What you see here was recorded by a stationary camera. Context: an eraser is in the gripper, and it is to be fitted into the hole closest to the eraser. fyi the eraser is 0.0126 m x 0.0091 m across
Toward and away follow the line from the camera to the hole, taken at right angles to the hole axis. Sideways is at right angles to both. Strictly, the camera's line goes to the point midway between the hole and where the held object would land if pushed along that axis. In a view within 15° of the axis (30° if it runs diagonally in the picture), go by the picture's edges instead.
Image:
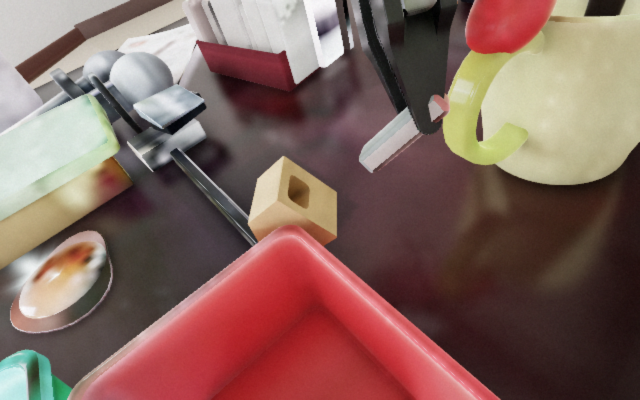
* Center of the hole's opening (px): (299, 191)
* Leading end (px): (366, 161)
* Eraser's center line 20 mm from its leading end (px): (406, 127)
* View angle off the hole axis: 55 deg
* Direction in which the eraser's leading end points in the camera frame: [-0.62, 0.54, 0.57]
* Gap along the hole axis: 30 mm
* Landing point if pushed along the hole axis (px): (314, 199)
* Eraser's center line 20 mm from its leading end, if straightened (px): (409, 130)

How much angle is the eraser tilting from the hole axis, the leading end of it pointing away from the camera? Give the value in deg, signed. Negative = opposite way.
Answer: 1

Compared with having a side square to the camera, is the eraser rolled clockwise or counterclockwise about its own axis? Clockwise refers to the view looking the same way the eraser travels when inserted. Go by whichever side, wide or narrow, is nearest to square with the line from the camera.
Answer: Counterclockwise

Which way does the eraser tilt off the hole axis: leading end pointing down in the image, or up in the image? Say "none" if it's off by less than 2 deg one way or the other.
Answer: Down

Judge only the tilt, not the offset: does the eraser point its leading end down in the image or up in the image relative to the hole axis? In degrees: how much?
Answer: 4 deg down

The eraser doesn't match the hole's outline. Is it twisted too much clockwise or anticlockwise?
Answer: clockwise

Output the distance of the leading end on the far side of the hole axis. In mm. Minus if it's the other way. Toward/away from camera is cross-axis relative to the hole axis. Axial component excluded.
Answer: 6

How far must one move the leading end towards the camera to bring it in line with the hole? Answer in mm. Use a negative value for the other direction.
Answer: 6
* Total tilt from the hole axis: 4 deg
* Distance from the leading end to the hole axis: 9 mm
